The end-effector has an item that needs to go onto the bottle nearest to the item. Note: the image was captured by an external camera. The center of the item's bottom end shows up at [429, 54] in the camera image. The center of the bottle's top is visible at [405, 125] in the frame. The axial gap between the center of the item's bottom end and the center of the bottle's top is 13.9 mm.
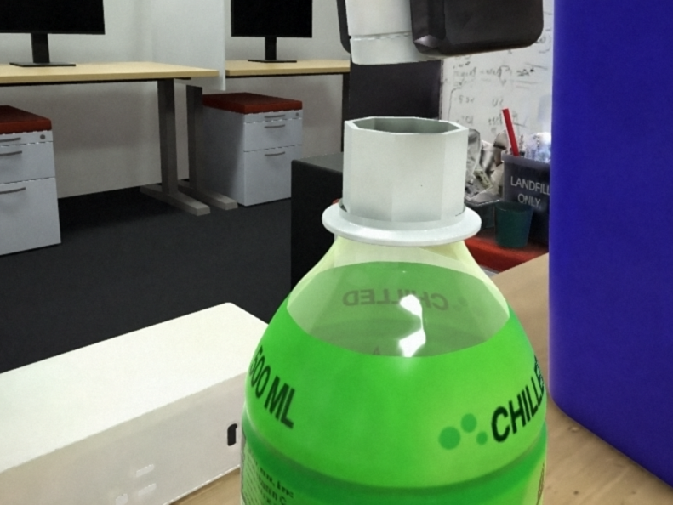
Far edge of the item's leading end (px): [428, 49]
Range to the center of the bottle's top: 12.7 cm
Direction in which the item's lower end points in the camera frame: [0.11, 0.96, 0.25]
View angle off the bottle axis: 82°
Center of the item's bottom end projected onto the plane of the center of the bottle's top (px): [425, 126]
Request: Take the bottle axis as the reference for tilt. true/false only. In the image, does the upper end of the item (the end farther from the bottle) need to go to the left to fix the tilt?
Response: false
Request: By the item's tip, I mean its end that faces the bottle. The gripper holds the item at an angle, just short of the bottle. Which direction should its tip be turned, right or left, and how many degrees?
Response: Left, 8 degrees
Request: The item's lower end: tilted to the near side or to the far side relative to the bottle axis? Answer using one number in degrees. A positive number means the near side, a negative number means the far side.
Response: -2
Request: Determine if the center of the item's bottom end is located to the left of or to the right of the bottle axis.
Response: Right
